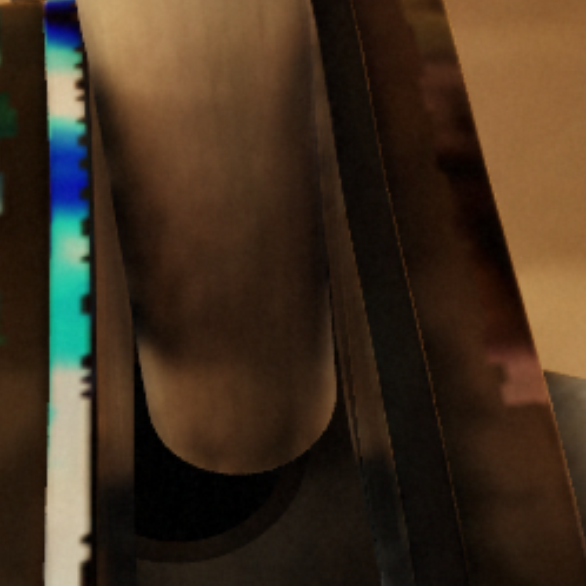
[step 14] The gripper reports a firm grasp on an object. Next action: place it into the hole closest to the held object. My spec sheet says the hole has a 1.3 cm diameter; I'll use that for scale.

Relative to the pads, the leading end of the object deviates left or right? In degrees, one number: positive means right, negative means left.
0.0
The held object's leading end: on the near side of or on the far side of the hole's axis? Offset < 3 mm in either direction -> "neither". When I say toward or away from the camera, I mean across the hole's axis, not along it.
neither
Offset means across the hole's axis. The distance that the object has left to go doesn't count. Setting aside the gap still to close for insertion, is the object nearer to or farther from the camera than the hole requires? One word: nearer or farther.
farther
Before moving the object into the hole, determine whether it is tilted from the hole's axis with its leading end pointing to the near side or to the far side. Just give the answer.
near side
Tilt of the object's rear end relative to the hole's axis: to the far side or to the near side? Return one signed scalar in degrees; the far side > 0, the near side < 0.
+9.4
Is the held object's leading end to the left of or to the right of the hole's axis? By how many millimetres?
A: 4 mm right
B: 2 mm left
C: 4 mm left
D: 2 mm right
A
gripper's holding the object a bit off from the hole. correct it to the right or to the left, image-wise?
to the left
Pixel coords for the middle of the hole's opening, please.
[182, 442]
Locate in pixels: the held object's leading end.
[242, 402]
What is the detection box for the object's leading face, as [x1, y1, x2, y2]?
[149, 331, 336, 480]
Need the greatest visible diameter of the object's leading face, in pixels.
188 px
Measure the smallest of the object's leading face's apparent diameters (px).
148 px
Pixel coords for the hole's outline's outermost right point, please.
[287, 424]
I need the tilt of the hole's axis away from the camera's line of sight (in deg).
29.0 degrees
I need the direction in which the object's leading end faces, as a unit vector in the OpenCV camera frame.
[0.08, 0.78, 0.62]
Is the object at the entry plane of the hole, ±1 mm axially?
yes
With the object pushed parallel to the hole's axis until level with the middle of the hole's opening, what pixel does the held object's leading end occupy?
[243, 409]
